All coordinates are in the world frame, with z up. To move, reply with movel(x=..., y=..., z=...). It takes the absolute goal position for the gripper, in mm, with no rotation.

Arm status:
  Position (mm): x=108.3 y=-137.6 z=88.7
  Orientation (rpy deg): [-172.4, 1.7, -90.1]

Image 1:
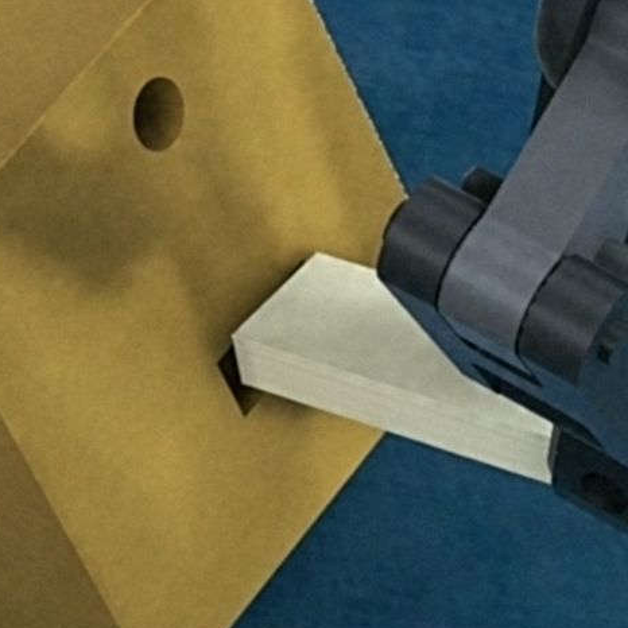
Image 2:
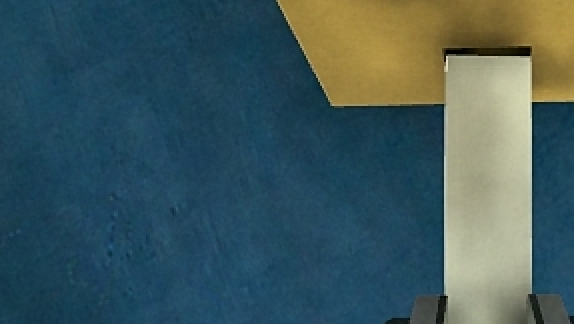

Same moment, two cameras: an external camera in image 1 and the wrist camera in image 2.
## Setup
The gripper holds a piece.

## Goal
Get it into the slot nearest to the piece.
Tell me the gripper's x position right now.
108.3
